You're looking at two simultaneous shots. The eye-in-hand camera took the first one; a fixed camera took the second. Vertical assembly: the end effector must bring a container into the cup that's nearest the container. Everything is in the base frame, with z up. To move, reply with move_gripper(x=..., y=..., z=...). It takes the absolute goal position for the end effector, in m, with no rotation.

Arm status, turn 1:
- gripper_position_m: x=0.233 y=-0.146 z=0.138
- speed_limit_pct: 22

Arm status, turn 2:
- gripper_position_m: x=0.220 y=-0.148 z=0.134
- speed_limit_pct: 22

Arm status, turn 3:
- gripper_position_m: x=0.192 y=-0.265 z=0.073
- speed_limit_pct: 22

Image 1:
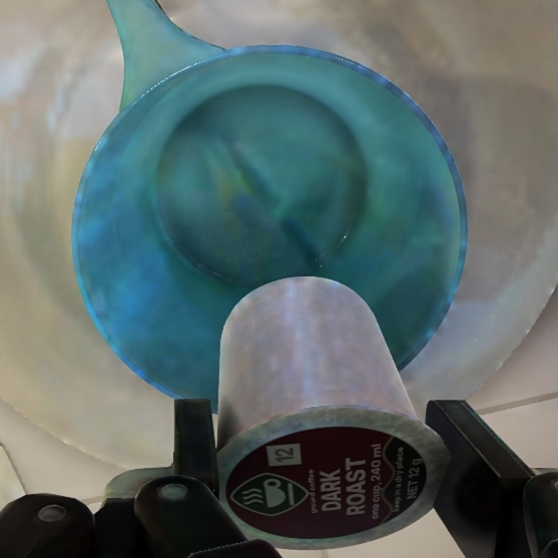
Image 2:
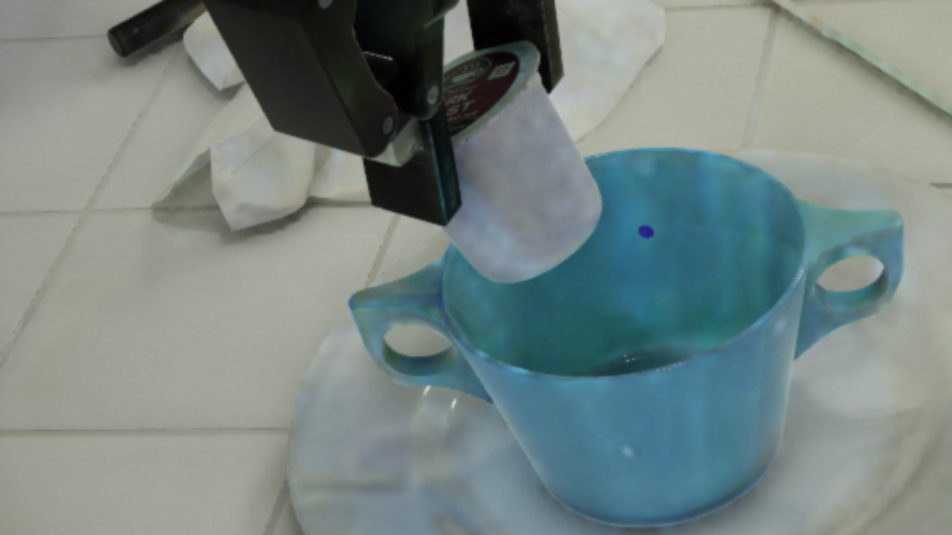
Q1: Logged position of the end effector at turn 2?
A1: x=0.220 y=-0.148 z=0.134
